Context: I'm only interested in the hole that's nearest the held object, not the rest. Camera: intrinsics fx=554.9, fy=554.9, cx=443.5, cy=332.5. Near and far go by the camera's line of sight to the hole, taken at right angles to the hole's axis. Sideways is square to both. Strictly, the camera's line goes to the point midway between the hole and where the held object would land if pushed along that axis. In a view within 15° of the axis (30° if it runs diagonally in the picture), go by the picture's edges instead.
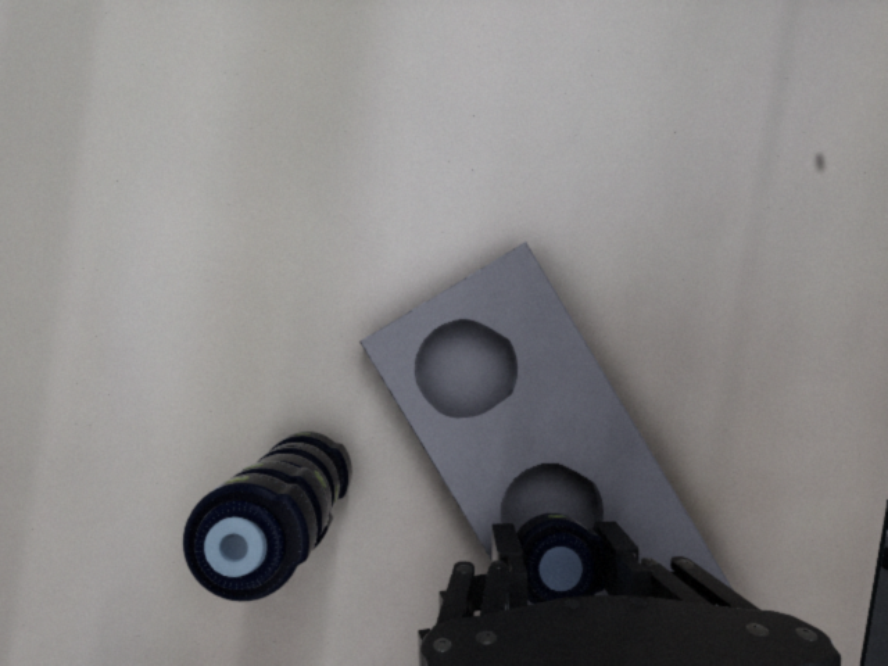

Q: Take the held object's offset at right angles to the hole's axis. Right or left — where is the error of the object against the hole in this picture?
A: Left
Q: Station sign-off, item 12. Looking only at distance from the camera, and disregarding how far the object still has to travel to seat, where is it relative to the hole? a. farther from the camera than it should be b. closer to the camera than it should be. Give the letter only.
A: a
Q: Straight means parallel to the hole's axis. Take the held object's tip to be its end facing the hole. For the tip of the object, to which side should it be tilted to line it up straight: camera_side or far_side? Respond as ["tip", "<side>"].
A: ["tip", "camera_side"]
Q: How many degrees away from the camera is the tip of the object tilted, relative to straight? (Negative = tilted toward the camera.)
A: 4°
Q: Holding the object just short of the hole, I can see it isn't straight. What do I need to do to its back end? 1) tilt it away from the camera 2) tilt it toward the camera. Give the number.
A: 1
